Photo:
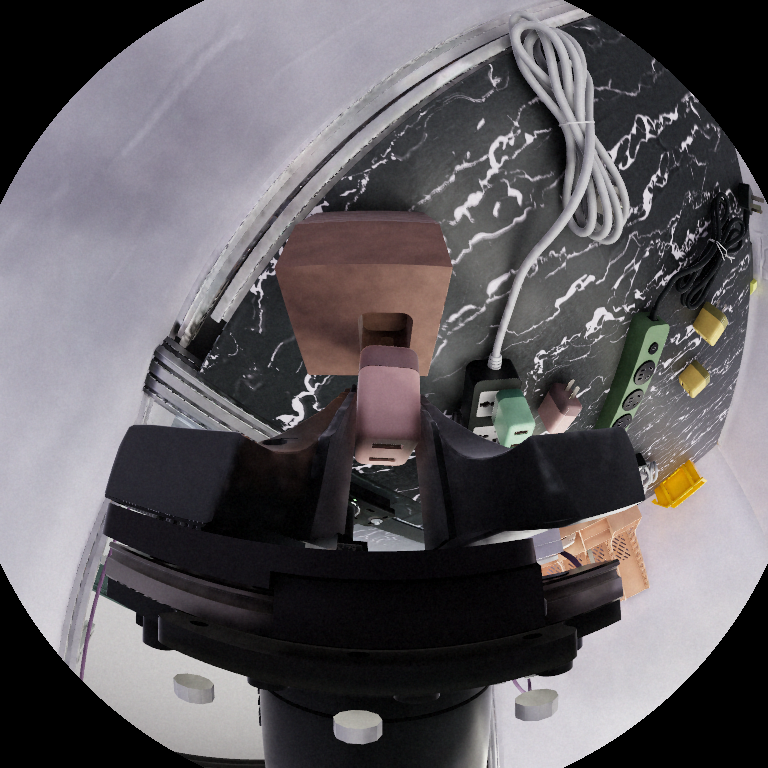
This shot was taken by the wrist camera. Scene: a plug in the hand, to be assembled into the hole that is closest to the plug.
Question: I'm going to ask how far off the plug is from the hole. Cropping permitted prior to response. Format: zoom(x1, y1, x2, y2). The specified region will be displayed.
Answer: zoom(250, 270, 500, 520)
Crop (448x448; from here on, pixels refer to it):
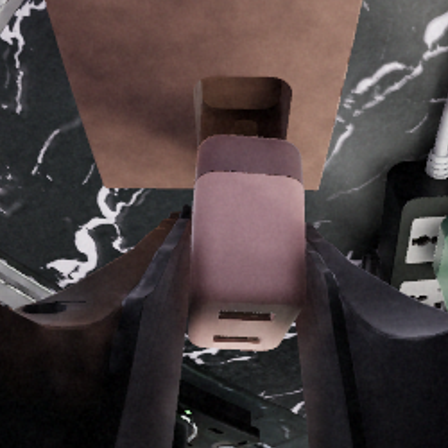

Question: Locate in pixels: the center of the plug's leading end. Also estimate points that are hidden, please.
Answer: (243, 134)

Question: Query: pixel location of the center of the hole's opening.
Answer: (241, 126)

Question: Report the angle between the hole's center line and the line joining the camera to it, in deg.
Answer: 49.3°

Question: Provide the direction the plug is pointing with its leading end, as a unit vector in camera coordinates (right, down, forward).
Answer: [0.01, -0.84, 0.54]

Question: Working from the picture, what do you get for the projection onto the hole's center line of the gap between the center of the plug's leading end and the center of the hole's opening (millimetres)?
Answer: 3.2 mm

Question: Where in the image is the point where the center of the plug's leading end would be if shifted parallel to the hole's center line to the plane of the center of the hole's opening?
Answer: (243, 126)

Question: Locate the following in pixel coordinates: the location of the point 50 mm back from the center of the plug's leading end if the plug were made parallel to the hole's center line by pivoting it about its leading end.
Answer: (243, 288)

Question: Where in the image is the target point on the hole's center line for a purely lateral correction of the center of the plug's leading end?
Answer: (241, 134)

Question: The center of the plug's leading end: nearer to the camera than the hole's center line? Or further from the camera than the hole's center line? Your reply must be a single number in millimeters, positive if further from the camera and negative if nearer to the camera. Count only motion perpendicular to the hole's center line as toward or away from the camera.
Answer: +0.3

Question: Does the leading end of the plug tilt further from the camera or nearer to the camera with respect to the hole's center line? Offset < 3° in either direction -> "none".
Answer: none

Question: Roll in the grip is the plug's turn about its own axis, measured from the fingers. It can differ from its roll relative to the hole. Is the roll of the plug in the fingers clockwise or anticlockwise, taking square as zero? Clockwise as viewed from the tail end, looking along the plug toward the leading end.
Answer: Clockwise

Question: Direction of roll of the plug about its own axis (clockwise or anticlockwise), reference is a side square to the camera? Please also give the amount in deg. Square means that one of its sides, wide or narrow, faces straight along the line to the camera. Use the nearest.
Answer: Clockwise, 6.8°

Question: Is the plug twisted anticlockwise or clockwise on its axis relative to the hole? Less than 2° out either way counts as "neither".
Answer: Clockwise

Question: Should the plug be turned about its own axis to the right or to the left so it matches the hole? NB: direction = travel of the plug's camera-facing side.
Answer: Left

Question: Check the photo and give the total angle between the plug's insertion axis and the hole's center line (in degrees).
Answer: 0.6°
